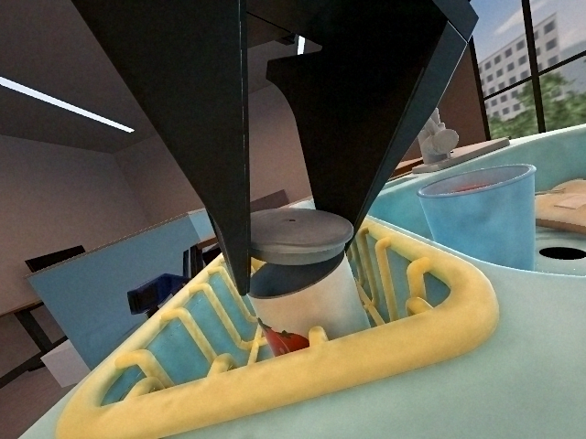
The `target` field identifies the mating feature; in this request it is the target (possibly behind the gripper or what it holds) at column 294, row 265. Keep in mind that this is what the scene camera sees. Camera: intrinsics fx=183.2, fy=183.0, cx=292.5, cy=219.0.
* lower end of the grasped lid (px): [292, 238]
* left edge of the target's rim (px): [248, 284]
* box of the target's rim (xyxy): [248, 243, 341, 298]
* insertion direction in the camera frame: [0.35, 0.92, 0.17]
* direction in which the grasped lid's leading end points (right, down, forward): [-0.01, 0.95, 0.30]
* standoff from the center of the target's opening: 12.4 mm
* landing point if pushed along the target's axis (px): [302, 265]

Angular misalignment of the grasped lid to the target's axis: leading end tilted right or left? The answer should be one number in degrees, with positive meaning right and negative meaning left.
-20

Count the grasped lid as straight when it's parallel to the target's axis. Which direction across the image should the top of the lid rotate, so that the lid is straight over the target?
Left

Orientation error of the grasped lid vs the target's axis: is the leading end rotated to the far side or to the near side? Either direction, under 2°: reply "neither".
far side

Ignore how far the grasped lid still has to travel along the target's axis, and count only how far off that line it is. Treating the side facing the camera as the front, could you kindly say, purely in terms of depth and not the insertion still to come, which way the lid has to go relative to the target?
Toward the back
